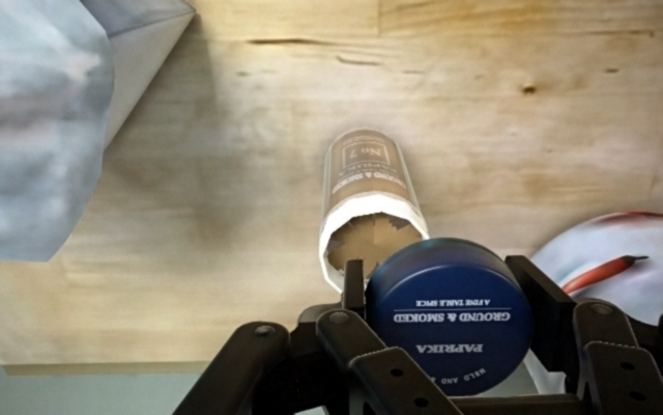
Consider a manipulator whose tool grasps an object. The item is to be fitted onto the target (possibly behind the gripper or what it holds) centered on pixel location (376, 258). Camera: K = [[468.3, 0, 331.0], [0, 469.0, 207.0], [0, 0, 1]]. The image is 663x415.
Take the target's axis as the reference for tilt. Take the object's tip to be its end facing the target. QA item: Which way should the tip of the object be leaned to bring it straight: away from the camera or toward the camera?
The tip should be leaned 5.3° toward the camera.
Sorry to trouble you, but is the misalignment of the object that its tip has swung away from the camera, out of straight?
Yes
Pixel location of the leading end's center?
(439, 307)
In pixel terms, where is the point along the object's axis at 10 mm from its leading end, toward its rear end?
(445, 325)
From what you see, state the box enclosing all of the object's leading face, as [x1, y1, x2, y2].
[362, 237, 518, 368]
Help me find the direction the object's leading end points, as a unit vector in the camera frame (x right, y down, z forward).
[0.02, -0.37, 0.93]
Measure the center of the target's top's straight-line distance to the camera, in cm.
19.1 cm
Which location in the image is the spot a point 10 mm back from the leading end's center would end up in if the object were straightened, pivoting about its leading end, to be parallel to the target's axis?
(446, 327)
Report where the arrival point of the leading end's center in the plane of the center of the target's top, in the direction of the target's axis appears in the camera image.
(421, 250)
